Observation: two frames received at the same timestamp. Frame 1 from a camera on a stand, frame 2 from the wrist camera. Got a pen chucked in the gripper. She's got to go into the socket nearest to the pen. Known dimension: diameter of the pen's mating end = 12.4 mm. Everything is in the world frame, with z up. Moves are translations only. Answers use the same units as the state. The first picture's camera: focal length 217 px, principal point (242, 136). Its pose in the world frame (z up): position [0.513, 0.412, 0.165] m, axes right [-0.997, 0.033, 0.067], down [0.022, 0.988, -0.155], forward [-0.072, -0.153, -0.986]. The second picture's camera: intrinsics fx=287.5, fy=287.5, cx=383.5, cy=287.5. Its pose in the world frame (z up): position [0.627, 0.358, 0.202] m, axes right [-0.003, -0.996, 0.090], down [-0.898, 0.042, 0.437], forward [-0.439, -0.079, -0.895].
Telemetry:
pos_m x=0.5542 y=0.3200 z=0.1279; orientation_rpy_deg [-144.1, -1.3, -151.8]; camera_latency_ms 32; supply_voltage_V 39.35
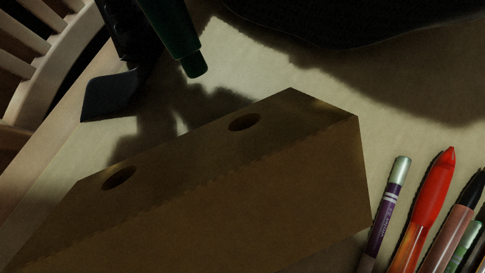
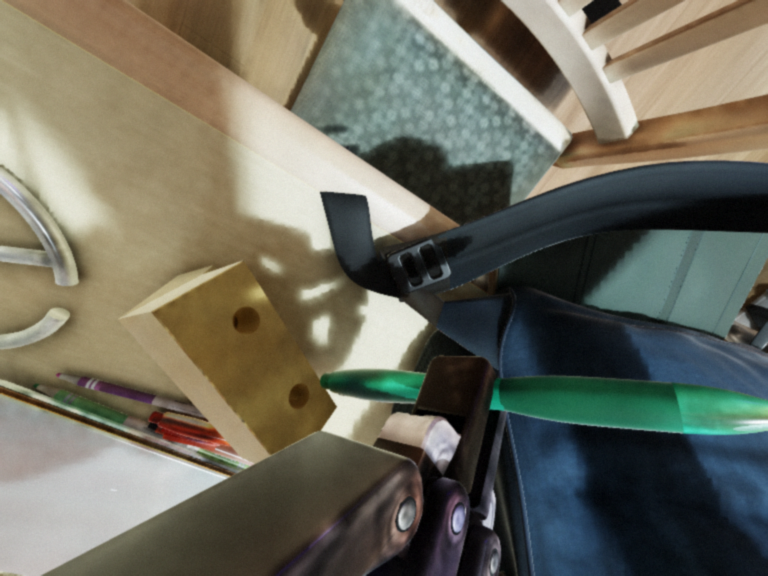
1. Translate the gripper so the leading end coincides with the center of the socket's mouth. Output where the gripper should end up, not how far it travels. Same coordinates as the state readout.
x=0.5383 y=0.3357 z=0.1214
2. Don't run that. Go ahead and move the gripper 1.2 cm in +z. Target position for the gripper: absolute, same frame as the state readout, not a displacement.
x=0.5542 y=0.3200 z=0.1399
